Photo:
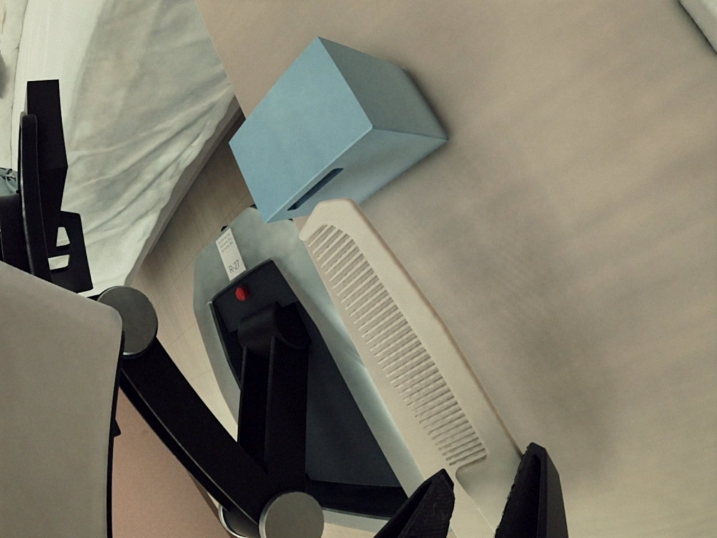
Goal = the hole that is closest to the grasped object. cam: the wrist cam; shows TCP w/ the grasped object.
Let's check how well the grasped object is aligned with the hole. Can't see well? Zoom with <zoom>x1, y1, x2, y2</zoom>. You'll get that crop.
<zoom>210, 110, 590, 490</zoom>
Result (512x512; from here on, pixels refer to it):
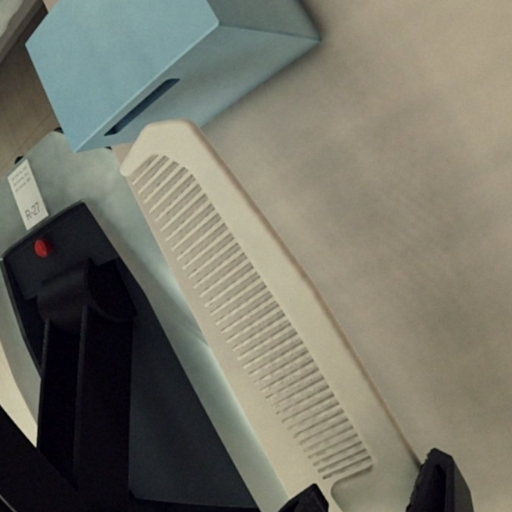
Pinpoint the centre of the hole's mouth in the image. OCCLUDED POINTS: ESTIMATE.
(139, 108)
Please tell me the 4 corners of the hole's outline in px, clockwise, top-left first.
(101, 136), (167, 78), (182, 78), (116, 134)
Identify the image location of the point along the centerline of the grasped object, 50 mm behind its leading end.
(262, 313)
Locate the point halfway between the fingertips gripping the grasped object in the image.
(377, 477)
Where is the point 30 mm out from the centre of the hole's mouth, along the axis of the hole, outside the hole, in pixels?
(196, 221)
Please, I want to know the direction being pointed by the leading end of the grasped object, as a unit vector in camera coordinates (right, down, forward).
[-0.53, -0.85, 0.01]
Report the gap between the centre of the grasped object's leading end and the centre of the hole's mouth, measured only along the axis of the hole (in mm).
5.8 mm
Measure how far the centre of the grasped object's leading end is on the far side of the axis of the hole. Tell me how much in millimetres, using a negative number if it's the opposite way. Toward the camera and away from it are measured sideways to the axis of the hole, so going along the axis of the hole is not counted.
-3.7
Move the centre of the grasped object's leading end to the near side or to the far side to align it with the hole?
far side
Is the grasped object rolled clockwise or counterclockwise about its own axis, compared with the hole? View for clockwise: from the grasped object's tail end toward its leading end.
clockwise
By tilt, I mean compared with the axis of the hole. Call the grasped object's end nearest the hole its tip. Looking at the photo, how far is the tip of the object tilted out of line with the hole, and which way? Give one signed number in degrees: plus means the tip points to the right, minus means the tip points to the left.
-5°
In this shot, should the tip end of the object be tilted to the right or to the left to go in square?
It should be tilted to the right.
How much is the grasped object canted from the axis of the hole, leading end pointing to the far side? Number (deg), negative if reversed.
-3
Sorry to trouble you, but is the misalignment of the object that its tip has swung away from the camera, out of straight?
No
